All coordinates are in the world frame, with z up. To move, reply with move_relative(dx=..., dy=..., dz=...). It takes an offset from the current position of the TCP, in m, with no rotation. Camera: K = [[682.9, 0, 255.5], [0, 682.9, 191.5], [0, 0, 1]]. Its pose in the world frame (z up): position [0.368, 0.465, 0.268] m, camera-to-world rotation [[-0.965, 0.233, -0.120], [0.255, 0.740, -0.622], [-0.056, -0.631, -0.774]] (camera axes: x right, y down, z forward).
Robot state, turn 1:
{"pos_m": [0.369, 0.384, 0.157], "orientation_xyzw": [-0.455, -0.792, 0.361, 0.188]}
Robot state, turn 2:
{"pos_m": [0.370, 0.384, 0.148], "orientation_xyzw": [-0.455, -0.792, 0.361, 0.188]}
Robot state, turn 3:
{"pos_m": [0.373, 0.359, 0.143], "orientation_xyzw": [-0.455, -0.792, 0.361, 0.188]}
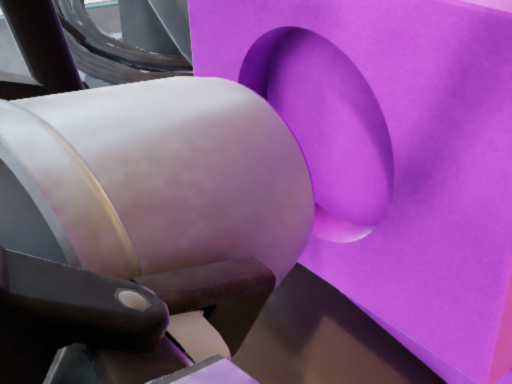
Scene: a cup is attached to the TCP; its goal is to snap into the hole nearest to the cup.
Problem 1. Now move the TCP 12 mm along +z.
move_relative(dx=0.000, dy=0.000, dz=0.012)

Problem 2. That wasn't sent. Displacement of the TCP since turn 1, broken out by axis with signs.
[0.004, -0.025, -0.014]
